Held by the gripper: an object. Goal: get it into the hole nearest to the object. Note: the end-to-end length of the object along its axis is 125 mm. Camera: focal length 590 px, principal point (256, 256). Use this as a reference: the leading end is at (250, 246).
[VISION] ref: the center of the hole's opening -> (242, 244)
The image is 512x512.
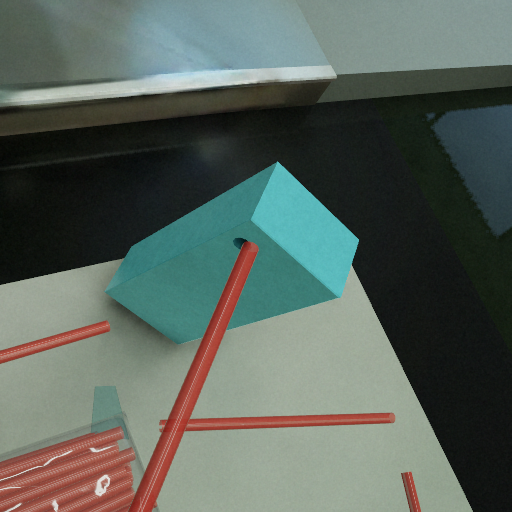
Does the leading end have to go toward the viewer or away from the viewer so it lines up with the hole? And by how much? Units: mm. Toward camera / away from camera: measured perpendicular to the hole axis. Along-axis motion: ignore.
Away, 9 mm
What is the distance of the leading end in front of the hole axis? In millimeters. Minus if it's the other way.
9
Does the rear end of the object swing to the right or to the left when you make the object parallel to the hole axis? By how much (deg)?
Left, 1°
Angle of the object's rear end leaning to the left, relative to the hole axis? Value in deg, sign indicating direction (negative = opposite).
-1
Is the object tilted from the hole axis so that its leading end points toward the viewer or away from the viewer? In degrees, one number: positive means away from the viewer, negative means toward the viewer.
-1
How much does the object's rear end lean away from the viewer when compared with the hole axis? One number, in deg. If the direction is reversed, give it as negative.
1
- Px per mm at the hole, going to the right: 2.9
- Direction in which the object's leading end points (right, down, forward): [0.32, -0.77, 0.55]
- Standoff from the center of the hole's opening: 6 mm
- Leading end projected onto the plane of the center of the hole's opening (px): (257, 233)
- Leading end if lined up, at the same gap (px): (236, 257)
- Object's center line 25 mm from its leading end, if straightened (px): (222, 308)
